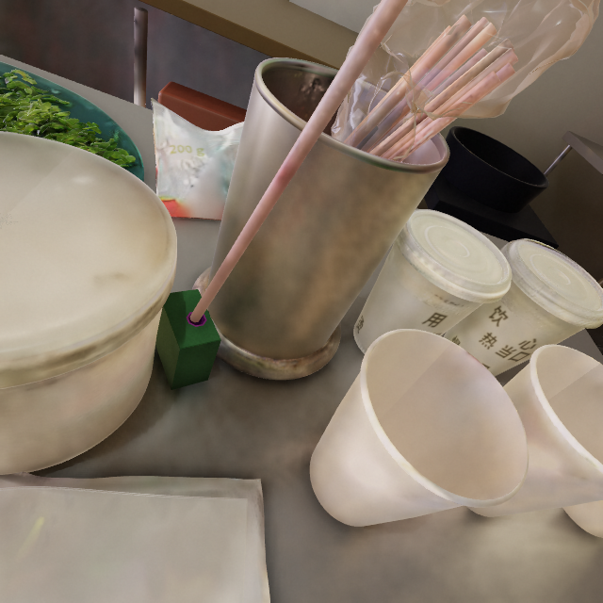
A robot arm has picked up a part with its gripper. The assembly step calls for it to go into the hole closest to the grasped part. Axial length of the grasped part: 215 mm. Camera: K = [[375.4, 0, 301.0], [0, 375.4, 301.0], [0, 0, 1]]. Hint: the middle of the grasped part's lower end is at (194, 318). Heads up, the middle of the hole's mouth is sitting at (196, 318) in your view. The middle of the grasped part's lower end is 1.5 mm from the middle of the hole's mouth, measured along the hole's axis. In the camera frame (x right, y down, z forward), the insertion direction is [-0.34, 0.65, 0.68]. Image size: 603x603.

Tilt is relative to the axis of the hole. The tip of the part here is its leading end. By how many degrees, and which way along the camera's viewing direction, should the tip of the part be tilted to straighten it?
8° toward the camera

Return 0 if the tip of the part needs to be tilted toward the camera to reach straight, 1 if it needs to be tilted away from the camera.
0

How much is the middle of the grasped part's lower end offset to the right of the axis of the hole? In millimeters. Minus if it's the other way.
-1.0

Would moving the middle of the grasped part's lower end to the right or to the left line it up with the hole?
Right

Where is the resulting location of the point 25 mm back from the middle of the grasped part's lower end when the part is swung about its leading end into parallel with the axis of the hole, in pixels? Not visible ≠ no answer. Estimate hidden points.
(202, 287)

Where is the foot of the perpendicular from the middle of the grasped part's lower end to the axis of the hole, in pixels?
(197, 317)

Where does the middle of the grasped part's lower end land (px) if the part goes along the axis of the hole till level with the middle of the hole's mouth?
(194, 320)
